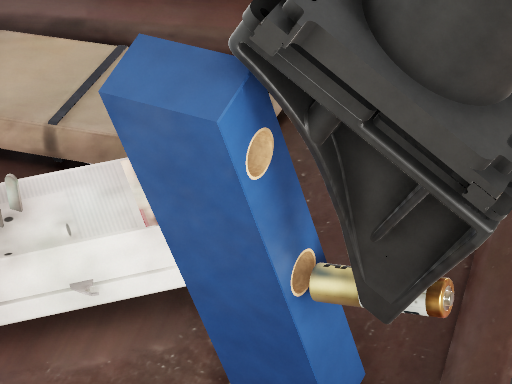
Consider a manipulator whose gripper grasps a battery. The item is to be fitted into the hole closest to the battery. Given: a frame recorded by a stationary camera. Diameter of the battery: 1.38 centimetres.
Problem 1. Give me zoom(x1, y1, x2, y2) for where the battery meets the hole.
zoom(260, 204, 440, 384)
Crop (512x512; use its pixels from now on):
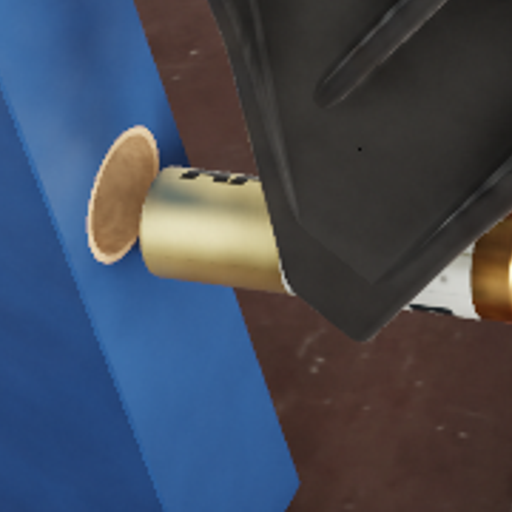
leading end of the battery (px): (161, 221)
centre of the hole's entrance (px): (123, 195)
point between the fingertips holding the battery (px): (345, 275)
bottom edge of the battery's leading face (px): (153, 276)
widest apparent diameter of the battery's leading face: 112 px
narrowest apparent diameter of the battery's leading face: 45 px
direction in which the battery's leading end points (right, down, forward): [-0.89, -0.09, 0.44]
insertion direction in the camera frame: [-0.85, -0.24, 0.47]
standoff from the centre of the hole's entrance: 6 mm
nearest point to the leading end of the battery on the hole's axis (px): (163, 207)
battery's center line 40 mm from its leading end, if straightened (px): (451, 307)
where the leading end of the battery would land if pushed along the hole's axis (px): (121, 209)
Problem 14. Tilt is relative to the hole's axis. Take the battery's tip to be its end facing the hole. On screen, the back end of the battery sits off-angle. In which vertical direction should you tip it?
Down
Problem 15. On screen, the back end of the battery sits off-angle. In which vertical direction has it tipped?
Up
